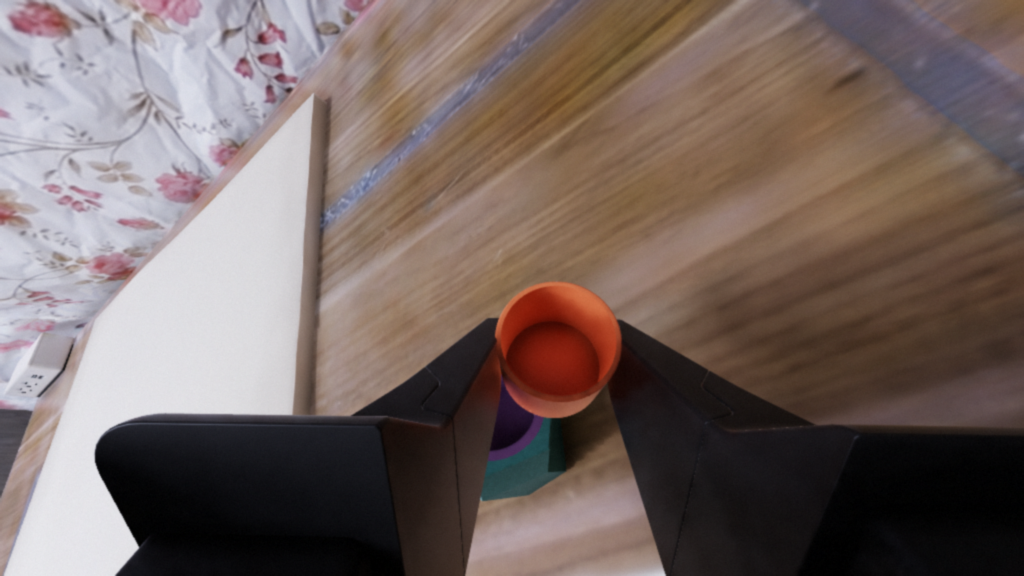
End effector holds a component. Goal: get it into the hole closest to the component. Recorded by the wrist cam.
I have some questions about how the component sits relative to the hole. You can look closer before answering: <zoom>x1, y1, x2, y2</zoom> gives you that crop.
<zoom>430, 200, 790, 560</zoom>
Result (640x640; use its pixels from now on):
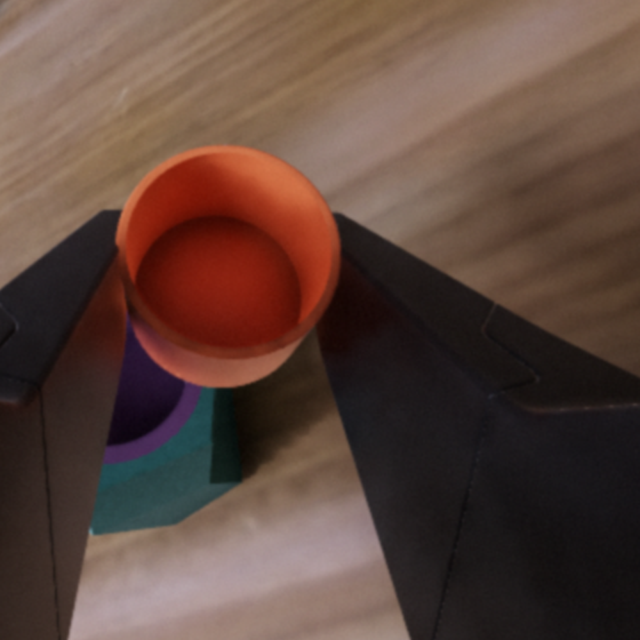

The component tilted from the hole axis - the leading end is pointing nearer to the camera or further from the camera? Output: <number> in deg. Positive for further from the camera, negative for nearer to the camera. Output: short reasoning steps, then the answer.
If it were straight, the component would be seen about 32° from end-on
It's seen about 16° from end-on
Its rear end leans 32 - 16 = 16° nearer to the camera, so its leading end points further from the camera
=> 16

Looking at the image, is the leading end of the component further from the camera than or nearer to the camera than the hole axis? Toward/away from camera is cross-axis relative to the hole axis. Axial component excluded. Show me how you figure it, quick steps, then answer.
Leading end at (216, 296), hole at (107, 365)
Gap along the axis ≈ 34.1 mm
Pushed straight in, it lands at (210, 392)
Its miss has a component of 31.7 px nearer to the camera
Scale that way ≈ 4.8 px/mm
Offset = 31.7 / 4.8 = 6.6 mm
=> Nearer

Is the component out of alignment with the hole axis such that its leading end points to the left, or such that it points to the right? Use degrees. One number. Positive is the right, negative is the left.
0

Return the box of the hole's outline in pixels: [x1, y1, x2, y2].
[26, 296, 187, 445]

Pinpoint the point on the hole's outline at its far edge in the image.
(107, 296)

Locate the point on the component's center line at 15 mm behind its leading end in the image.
(222, 267)

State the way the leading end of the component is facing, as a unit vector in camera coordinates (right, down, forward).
[0.03, 0.44, 0.90]

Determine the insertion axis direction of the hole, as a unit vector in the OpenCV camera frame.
[0.03, 0.68, 0.73]

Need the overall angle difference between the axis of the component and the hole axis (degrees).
17

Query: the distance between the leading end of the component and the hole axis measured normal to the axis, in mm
20.9
